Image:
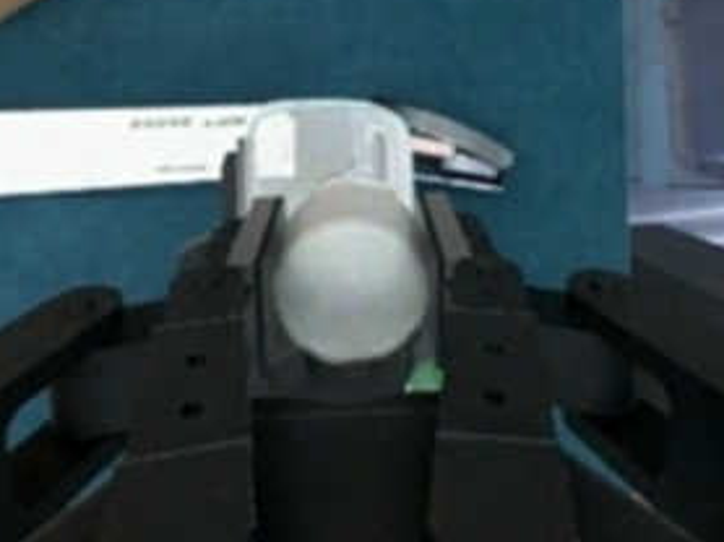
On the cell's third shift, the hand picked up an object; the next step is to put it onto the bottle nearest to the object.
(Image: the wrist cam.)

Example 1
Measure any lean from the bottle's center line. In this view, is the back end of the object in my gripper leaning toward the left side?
Yes
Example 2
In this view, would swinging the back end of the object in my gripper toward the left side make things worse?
Yes
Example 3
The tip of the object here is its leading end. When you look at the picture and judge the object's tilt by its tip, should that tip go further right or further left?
The tip should go further left.
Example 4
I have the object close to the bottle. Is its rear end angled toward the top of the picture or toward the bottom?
Bottom
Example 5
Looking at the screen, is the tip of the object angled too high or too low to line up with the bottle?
Too high
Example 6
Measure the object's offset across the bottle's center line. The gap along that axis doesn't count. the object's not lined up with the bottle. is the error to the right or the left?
to the left
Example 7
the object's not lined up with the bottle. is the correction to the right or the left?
to the right
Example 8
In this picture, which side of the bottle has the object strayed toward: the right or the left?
It has strayed toward the left.
